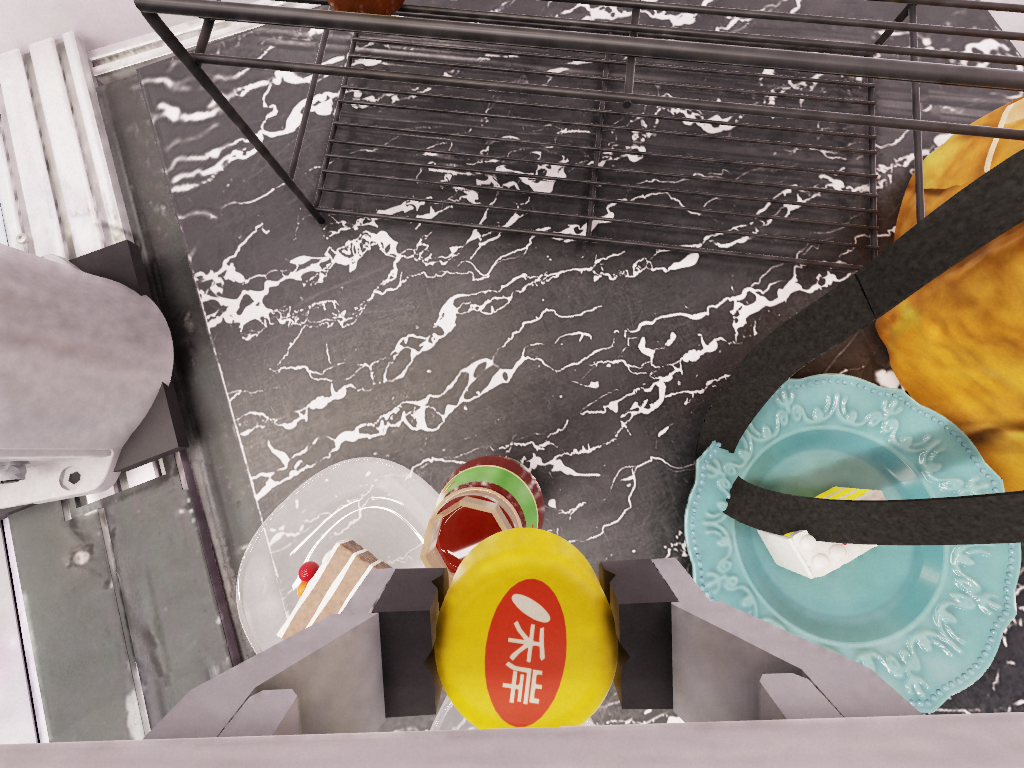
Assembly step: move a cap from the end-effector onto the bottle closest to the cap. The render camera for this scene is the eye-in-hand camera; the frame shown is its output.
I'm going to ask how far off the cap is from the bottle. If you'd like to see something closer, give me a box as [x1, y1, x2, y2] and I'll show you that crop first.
[330, 368, 730, 768]
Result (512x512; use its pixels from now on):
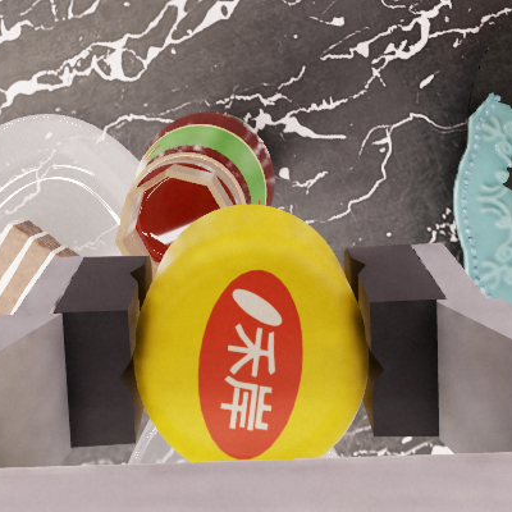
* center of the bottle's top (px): [175, 231]
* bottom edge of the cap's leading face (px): [250, 407]
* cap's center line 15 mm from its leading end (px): [250, 355]
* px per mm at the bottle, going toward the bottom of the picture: 5.0

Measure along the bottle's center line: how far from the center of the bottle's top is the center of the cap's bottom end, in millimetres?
Unclear from nearly end-on: roughly 25 to 39 mm. A look from the side would help.
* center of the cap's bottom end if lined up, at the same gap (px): [153, 267]
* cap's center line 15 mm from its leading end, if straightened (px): [250, 342]

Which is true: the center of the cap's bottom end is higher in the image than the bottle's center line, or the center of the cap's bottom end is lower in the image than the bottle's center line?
lower

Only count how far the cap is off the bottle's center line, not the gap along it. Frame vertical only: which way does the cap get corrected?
Toward the top

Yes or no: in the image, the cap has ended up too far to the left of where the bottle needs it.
No

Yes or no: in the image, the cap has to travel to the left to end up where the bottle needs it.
Yes

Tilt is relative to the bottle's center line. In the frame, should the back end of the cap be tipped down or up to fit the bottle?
up
